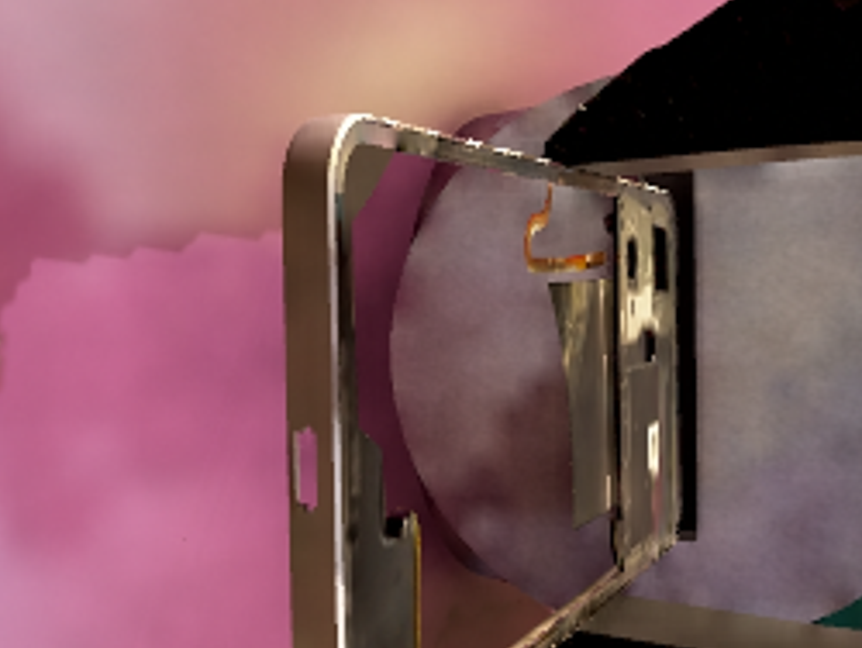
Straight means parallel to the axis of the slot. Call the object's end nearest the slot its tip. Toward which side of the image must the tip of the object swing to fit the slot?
Left
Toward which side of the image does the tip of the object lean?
Right
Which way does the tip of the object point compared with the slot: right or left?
Right
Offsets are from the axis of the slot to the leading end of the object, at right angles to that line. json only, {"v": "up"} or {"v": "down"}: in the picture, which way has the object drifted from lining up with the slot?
{"v": "down"}
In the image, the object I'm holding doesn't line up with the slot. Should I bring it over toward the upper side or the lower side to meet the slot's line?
upper
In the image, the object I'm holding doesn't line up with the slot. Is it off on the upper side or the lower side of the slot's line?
lower
